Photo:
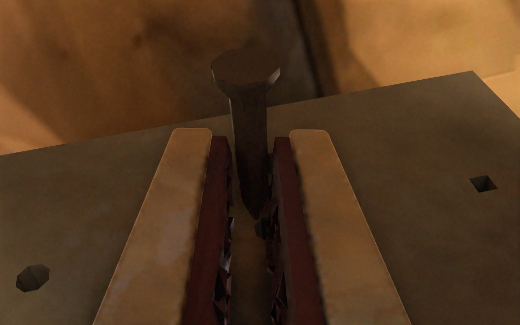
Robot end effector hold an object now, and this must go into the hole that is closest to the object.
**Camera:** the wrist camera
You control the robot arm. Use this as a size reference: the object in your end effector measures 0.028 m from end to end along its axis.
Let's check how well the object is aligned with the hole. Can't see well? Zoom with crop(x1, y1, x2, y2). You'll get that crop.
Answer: crop(200, 30, 440, 270)
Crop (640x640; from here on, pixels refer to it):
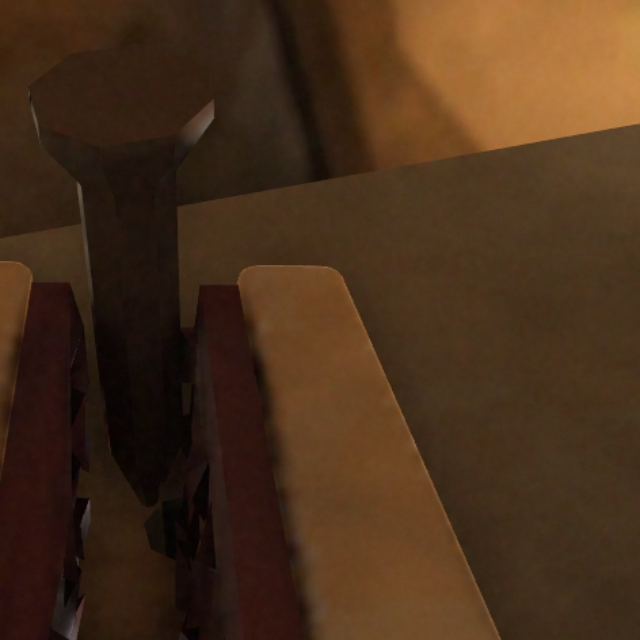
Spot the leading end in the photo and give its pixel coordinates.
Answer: [148, 500]
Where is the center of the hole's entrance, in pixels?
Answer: [186, 528]
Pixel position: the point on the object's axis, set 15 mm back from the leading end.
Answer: [135, 307]
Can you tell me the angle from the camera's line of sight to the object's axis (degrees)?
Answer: 41 degrees
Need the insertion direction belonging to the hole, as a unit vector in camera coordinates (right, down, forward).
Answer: [0.06, 0.73, 0.68]
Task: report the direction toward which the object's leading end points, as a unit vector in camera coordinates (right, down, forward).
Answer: [0.04, 0.73, 0.68]
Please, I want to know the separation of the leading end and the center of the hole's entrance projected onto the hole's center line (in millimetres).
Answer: 3.6 mm
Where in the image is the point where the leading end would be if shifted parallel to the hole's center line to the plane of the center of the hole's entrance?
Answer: [152, 540]
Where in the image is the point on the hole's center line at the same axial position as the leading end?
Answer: [183, 488]
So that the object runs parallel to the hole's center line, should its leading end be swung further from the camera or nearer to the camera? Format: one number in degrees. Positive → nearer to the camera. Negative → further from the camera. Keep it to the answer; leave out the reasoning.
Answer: 0
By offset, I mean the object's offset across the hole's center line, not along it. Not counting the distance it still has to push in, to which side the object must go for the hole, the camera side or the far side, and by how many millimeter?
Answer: To the far side, 0.7 mm.
